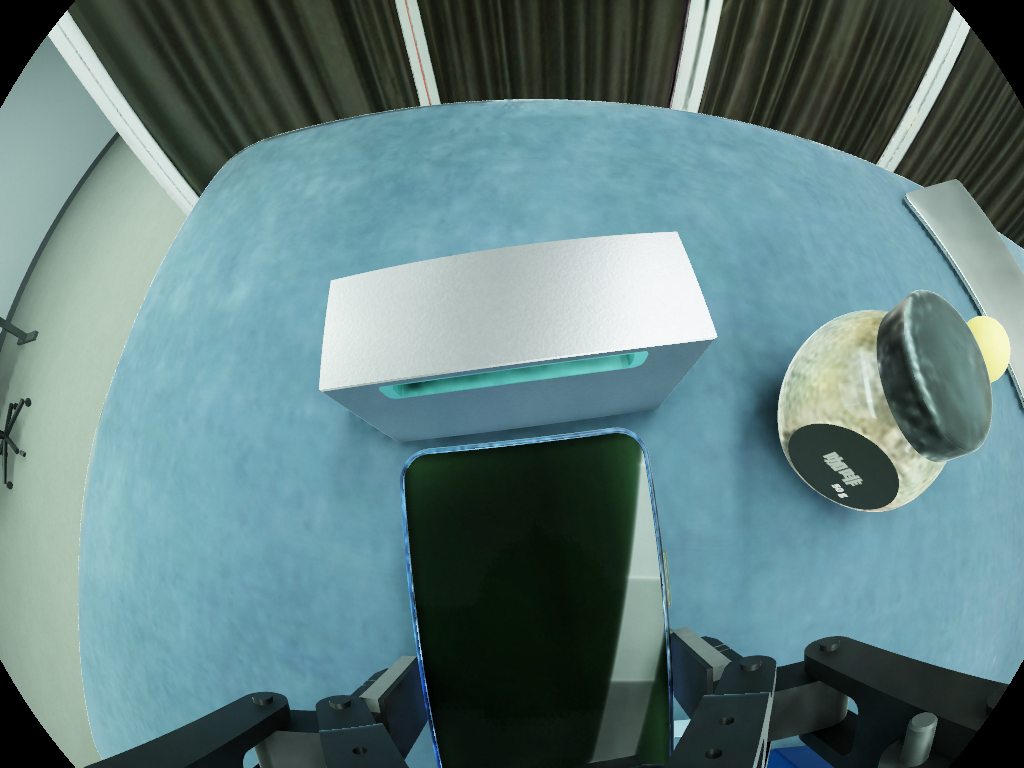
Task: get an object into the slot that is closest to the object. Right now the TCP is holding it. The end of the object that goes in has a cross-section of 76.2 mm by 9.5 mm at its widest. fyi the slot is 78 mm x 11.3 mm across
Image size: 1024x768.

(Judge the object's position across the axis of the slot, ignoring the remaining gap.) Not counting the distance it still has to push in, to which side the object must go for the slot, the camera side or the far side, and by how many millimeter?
To the camera side, 2.0 mm.
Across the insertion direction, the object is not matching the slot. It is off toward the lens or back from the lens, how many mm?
Back from the lens, 2.0 mm.
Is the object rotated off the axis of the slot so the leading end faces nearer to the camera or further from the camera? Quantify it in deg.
nearer, 2°
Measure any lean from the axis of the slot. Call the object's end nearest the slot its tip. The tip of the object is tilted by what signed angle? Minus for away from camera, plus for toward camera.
+2°
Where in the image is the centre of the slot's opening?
(513, 376)
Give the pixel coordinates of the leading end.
(519, 440)
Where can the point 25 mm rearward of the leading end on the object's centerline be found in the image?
(528, 522)
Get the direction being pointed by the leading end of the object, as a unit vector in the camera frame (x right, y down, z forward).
[-0.10, -0.94, 0.33]
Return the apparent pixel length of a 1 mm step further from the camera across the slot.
1.2
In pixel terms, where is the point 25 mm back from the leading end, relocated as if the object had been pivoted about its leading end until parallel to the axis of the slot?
(529, 522)
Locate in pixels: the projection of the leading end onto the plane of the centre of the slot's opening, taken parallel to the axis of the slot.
(512, 378)
